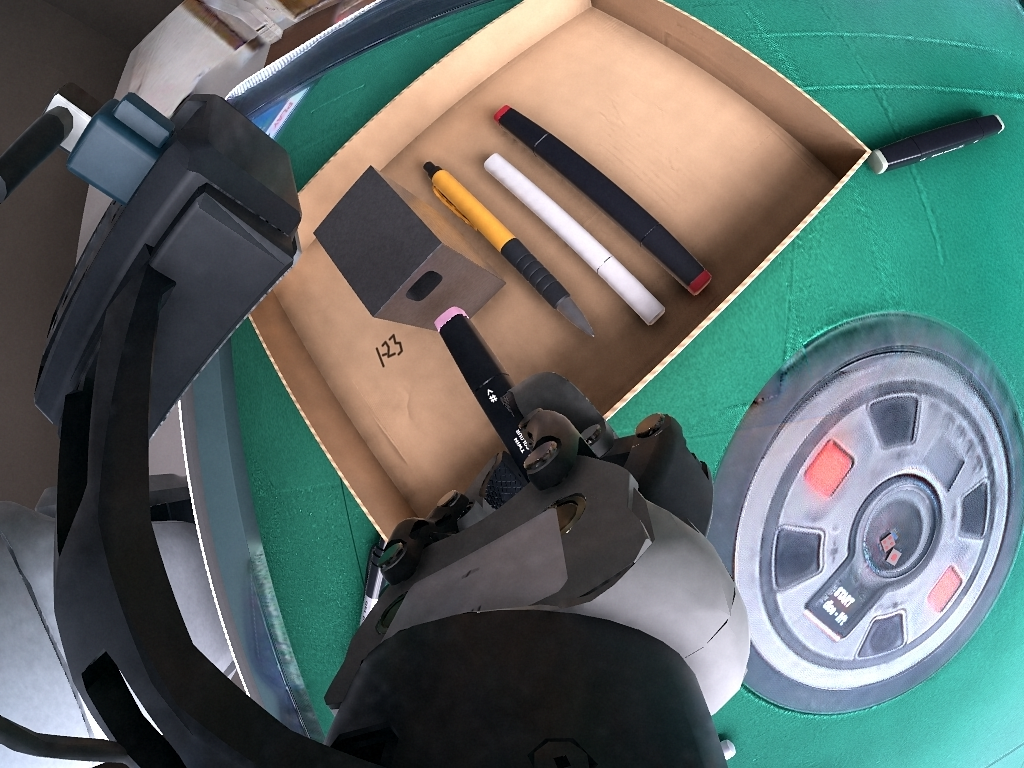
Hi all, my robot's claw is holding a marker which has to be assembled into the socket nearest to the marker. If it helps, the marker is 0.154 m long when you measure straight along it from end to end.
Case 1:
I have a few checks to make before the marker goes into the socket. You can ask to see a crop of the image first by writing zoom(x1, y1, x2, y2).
zoom(350, 240, 560, 450)
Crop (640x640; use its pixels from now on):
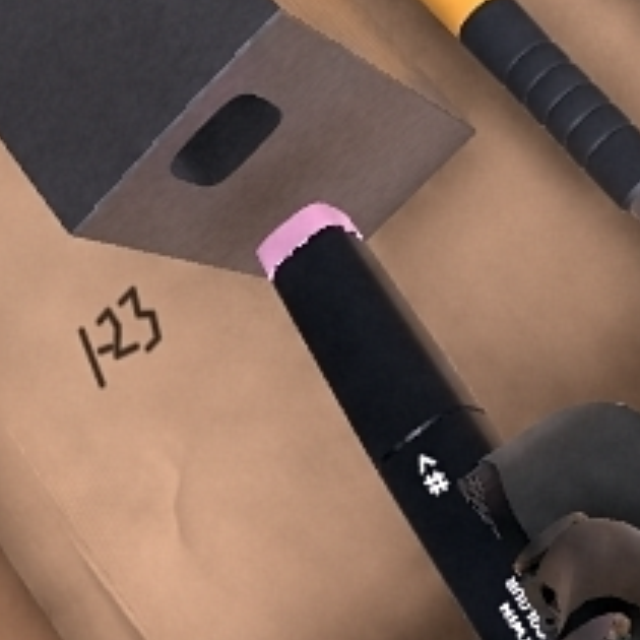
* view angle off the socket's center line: 61.7 degrees
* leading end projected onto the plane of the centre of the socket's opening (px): (254, 176)
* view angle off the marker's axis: 62.6 degrees
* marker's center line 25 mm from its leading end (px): (387, 371)
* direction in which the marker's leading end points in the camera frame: [-0.52, -0.81, 0.27]

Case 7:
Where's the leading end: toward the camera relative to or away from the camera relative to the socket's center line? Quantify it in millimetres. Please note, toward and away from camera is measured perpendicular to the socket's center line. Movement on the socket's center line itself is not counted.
away, 13.6 mm

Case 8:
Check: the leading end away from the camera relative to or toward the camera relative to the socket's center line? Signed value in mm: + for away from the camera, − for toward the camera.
13.6
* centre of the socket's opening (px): (227, 141)
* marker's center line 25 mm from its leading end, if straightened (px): (407, 361)

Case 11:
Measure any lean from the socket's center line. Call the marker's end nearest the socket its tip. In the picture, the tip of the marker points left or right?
right

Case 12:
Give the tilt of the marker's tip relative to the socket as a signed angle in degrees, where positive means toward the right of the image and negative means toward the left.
+6.7°

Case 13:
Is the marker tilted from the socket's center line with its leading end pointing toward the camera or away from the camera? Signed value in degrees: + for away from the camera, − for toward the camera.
4.1

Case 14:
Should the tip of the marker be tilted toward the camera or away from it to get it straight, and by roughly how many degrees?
Toward the camera, 4.1°

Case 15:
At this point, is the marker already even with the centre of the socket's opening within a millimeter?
no
